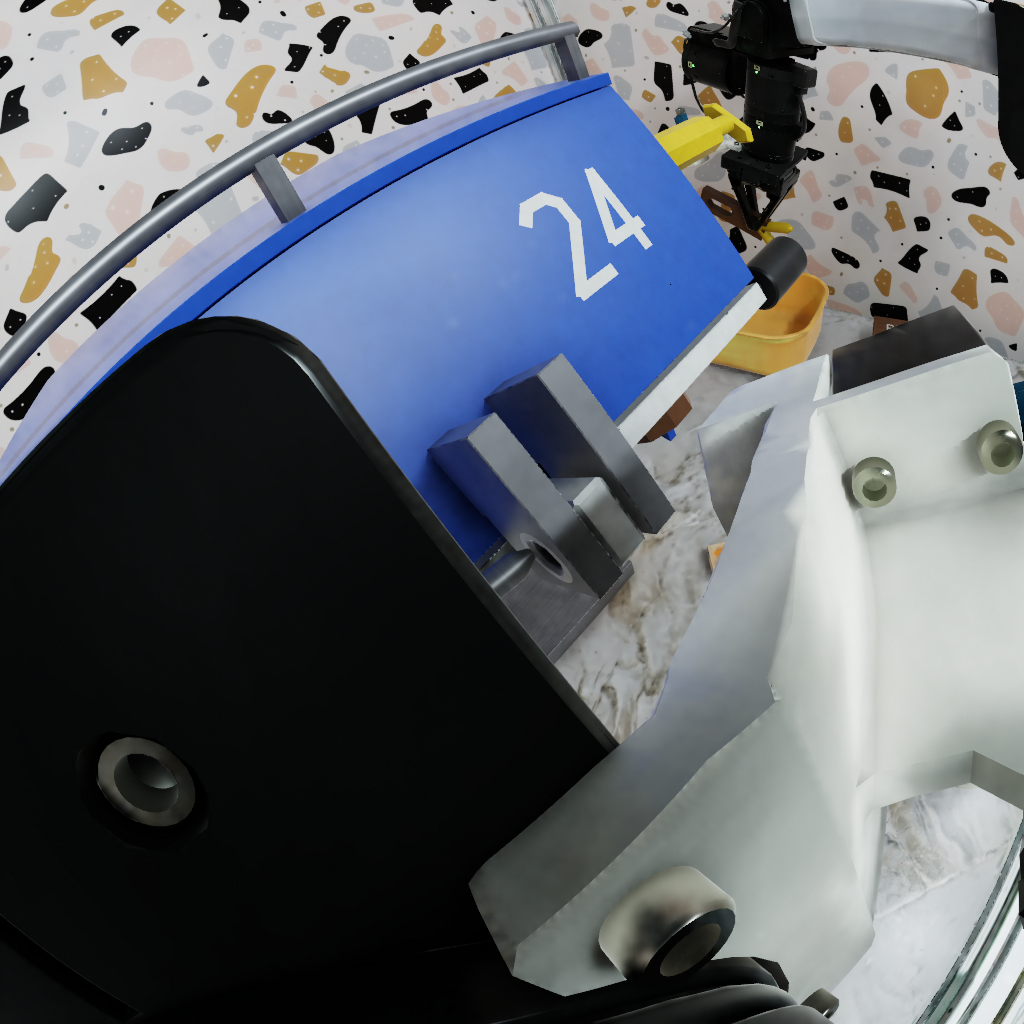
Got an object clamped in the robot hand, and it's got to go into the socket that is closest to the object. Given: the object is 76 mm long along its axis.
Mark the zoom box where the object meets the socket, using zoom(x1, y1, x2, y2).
zoom(470, 470, 600, 600)
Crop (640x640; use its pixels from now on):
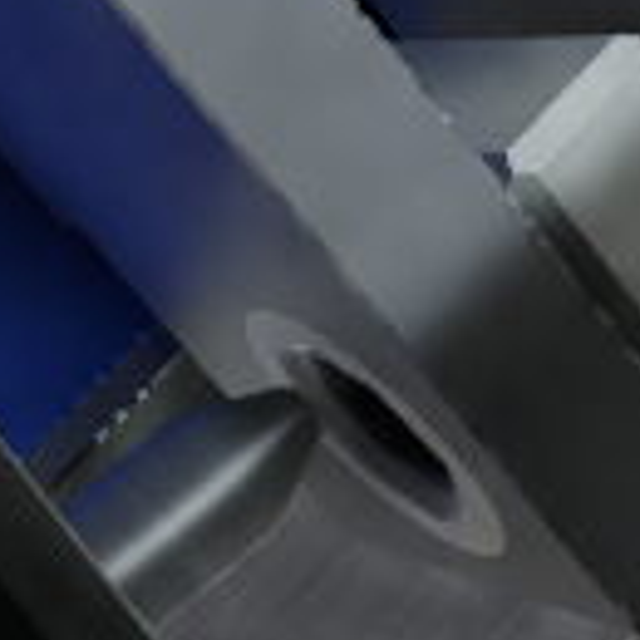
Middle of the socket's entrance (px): (373, 434)
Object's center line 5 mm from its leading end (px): (222, 475)
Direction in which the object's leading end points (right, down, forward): [0.77, -0.62, 0.17]
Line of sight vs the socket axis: 76 degrees
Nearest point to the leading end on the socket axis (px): (349, 459)
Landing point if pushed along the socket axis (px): (332, 379)
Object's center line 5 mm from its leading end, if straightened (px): (232, 484)
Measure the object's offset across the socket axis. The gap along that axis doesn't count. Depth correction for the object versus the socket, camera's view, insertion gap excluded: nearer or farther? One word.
farther
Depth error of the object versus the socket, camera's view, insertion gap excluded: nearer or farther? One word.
nearer
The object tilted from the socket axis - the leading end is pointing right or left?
Right
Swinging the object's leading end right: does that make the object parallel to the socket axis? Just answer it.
No
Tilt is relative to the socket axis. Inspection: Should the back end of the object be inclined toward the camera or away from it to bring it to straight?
The back end should be inclined 5° toward the camera.
